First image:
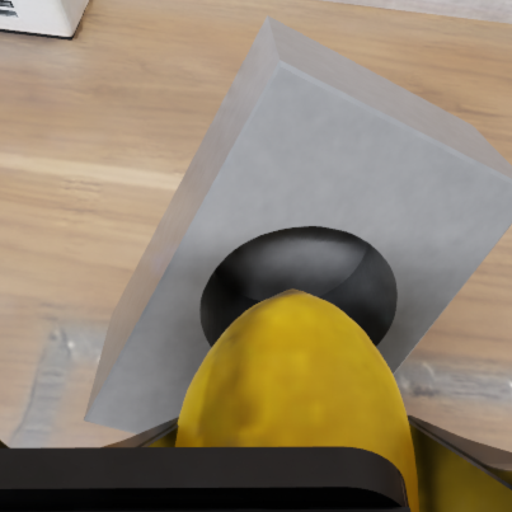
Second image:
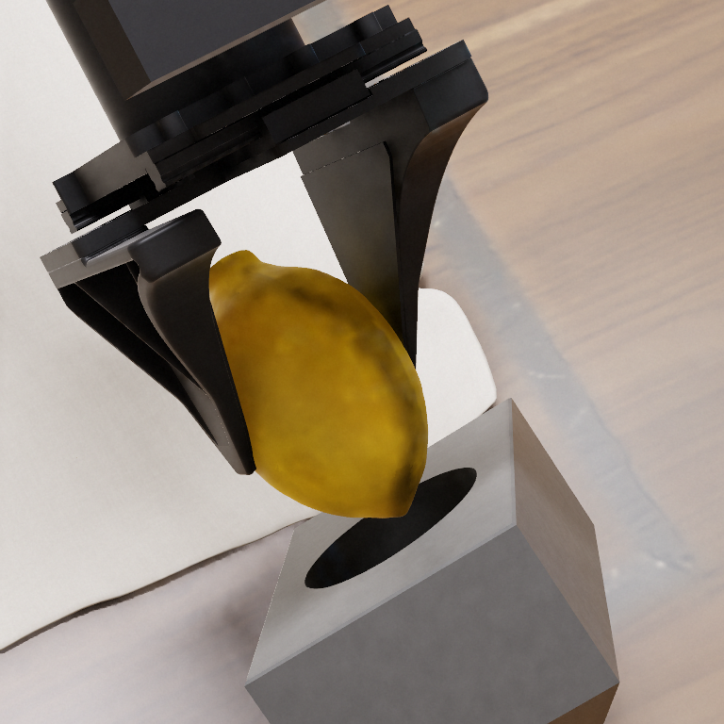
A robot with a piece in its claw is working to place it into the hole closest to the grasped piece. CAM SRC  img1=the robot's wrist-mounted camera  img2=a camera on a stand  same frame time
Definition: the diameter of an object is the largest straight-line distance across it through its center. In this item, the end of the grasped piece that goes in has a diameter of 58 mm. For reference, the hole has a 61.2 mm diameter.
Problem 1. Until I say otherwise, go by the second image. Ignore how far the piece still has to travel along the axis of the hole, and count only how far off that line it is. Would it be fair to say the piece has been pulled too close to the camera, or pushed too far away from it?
pulled

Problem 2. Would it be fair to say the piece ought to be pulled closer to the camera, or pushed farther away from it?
pushed

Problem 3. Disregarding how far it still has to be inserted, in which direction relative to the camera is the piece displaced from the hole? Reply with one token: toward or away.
toward

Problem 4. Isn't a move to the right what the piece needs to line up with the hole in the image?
No

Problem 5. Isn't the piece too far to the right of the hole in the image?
Yes

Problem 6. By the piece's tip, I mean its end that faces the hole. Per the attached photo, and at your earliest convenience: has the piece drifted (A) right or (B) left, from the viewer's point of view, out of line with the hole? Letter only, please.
A

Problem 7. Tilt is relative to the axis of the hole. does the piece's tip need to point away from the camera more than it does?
yes

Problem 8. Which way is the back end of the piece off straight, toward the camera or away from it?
Away from the camera, by 24°.

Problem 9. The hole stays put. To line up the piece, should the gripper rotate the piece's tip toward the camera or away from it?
Rotate the tip 24° away from the camera.
